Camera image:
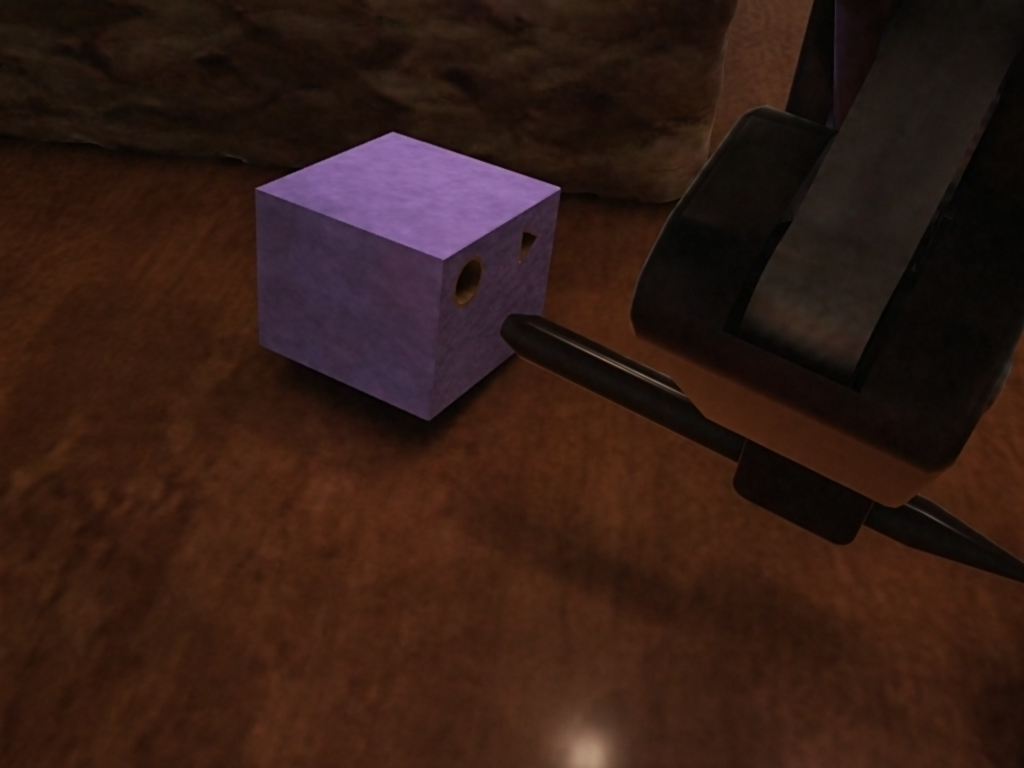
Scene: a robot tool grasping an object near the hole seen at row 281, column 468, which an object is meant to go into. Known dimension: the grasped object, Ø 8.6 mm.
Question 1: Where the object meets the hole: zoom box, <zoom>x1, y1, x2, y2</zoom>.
<zoom>380, 150, 690, 460</zoom>
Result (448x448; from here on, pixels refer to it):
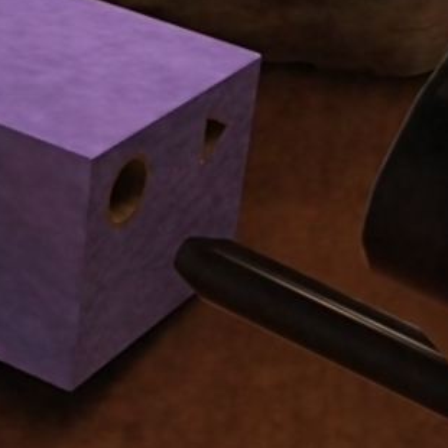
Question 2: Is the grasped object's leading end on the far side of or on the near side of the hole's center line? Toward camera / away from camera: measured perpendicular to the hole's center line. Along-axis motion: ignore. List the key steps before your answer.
Leading end at (184, 254), hole at (127, 190)
Gap along the axis ≈ 14.6 mm
Pushed straight in, it lands at (93, 217)
Its miss has a component of 22.6 px to the near side
Scale that way ≈ 3.23 px/mm
Offset = 22.6 / 3.23 = 7.0 mm
Answer: near side
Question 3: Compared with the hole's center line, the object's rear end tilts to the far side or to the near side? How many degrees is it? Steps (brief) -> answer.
If it were straight, the object would be seen about 67° from end-on
It's seen about 69° from end-on
Its rear end leans 69 - 67 = 2° to the far side, so its leading end points to the near side
Answer: far side, 2 degrees
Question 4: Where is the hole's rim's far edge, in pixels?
(141, 196)
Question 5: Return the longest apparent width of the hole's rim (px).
69 px
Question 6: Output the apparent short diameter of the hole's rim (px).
30 px
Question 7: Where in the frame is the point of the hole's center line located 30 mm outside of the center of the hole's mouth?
(316, 263)
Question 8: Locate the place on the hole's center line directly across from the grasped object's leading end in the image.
(217, 224)
